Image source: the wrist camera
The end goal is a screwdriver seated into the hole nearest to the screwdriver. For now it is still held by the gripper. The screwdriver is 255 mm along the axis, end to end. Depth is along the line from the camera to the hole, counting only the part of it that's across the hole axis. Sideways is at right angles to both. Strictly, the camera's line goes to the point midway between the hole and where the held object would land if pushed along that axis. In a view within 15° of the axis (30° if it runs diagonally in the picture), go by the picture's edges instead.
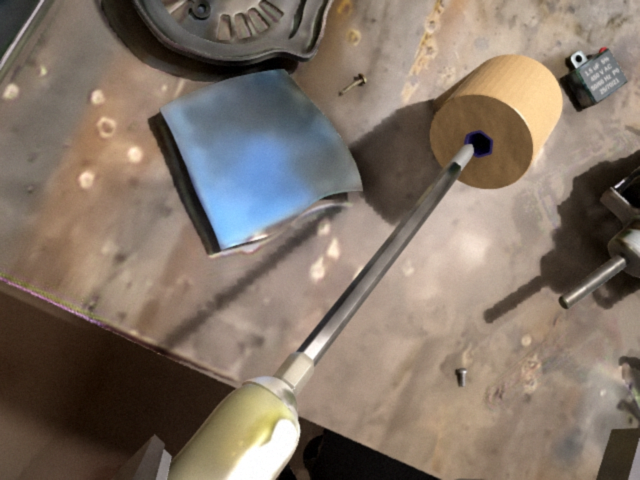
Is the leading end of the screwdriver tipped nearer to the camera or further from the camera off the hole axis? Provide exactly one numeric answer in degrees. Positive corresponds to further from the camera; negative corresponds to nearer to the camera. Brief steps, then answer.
Leading end at [471, 145]
50 mm back along its center line: [423, 206]
If it were straight, that would be at [422, 207]
The difference has a component of 1.2 px nearer to the camera
At about 1.91 px/mm, that's 1.2 / 1.91 = 0.6 mm
Its back end leans asin(0.6 / 50) = 1° that way, so its leading end points further from the camera
Answer: 1

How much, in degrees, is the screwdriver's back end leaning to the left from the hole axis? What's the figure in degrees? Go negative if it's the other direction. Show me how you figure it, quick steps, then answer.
Leading end at [471, 145]
50 mm back along its center line: [423, 206]
If it were straight, that would be at [422, 207]
The difference has a component of 0.1 px to the right
At about 2.61 px/mm, that's 0.1 / 2.61 = 0.0 mm
Its back end leans asin(0.0 / 50) = 0° that way
Answer: 0

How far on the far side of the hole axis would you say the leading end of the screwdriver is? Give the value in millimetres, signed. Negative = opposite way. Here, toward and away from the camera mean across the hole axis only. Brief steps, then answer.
Leading end at [471, 145], hole at [478, 144]
Gap along the axis ≈ 7.5 mm
Pushed straight in, it lands at [477, 137]
Its miss has a component of 5.0 px nearer to the camera
Scale that way ≈ 1.91 px/mm
Offset = 5.0 / 1.91 = 2.6 mm
Answer: -2.6

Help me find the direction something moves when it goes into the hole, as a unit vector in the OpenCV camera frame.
[0.55, -0.59, 0.60]

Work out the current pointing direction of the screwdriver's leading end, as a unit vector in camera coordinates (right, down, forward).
[0.54, -0.58, 0.61]

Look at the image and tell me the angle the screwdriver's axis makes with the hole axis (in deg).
1 deg
